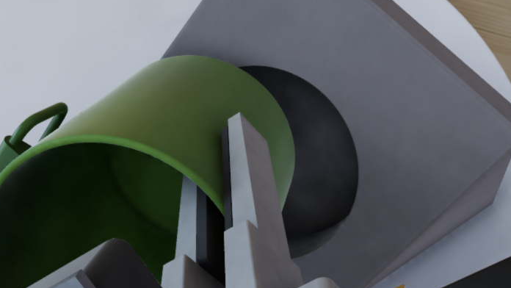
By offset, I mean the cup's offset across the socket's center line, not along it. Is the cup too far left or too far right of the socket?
left
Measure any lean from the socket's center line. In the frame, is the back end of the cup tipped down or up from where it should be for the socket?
down
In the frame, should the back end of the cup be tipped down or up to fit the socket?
up
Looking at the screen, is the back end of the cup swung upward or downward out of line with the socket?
downward
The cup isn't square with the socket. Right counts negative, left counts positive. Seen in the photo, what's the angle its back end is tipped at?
-11°
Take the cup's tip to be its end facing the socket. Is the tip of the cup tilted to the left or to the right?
The tip is tilted to the left.
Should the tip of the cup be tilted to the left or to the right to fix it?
The tip should be tilted to the right.
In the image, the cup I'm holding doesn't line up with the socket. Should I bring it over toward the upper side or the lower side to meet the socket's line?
lower
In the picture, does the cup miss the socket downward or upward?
It misses upward in the picture.
